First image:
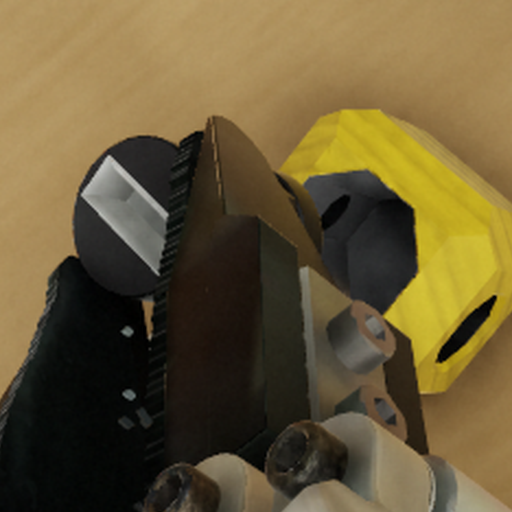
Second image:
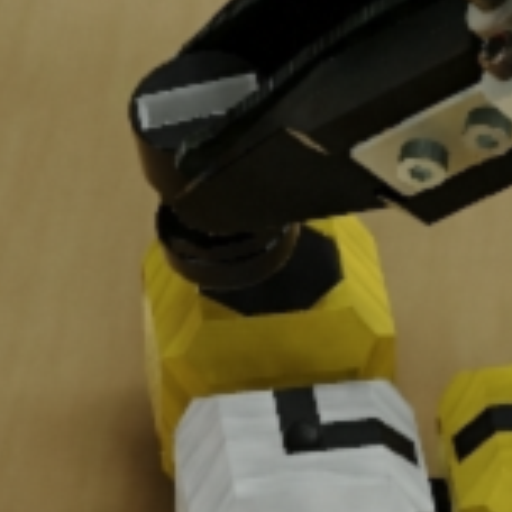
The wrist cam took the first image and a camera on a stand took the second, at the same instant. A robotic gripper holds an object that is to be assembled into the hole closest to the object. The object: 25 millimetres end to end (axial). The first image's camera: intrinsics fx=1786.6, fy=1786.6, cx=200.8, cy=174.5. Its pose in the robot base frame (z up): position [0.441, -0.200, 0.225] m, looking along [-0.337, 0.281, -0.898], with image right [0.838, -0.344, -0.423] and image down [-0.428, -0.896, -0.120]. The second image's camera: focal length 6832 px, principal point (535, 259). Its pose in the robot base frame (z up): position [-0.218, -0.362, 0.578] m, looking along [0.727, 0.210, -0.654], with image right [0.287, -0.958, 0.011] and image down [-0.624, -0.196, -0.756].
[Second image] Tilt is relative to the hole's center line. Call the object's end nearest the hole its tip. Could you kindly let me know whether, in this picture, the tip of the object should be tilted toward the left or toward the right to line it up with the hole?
The tip should be tilted toward the left.
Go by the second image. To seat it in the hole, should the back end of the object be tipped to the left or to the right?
right
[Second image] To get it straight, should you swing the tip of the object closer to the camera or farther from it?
closer
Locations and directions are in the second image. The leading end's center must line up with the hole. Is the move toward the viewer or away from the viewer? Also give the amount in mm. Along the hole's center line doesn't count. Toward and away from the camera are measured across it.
away, 4.9 mm
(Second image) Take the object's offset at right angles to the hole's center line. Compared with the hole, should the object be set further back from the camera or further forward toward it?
Further back
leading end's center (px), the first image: (267, 244)
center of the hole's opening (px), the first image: (342, 246)
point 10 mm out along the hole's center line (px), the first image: (310, 239)
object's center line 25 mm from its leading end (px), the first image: (136, 216)
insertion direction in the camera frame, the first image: [0.42, 0.12, 0.90]
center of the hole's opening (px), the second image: (266, 265)
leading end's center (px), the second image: (232, 245)
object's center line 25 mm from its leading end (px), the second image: (199, 102)
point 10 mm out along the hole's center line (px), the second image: (265, 203)
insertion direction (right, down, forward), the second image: [-0.01, 0.76, 0.65]
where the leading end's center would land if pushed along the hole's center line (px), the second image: (233, 291)
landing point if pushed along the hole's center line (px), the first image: (291, 249)
